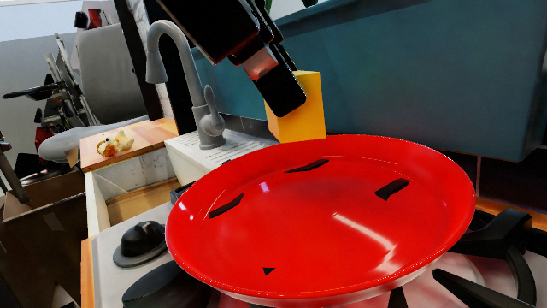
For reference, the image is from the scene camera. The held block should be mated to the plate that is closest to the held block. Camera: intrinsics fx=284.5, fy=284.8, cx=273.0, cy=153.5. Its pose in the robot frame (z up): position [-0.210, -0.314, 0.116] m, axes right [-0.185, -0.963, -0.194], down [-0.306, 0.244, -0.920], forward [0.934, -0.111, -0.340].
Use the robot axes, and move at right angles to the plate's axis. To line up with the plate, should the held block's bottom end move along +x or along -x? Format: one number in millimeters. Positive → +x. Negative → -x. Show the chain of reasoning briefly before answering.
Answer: Move right ≈ 1.9 mm, along [-0.21, -0.98, 0.00]
Move to the far side ≈ -19.2 mm, along [0.98, -0.21, 0.00]
x: 1.9 × -0.21 + -19.2 × 0.98 = -19.2 mm
Final answer: -19.2
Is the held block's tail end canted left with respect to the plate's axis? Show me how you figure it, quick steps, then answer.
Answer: Lower end at (294, 133)
10 mm back along its center line: (292, 119)
If it were straight, that would be at (292, 120)
The difference has a component of 0.5 px right
At about 1.48 px/mm, that's 0.5 / 1.48 = 0.3 mm
Its tail end leans asin(0.3 / 10) = 2° that way, so its lower end points left
Final answer: no
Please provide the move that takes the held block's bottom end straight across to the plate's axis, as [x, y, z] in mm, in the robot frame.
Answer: [-19.2, 2.2, 0.0]
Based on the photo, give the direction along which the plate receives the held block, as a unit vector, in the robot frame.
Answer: [0.00, 0.00, -1.00]
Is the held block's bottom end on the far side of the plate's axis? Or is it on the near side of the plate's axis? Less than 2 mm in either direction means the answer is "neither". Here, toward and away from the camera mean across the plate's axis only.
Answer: far side
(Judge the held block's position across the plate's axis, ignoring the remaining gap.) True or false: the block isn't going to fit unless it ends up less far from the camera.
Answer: True
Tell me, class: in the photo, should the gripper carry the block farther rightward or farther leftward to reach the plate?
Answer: It should carry it farther rightward.
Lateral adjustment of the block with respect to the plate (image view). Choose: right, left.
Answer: Right
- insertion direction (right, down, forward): [0.19, 0.92, 0.34]
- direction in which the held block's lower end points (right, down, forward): [0.16, 0.93, 0.33]
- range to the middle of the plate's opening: 19.0 cm
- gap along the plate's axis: 27.9 mm
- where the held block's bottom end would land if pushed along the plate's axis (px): (301, 170)
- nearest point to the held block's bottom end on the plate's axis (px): (299, 142)
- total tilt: 2 degrees
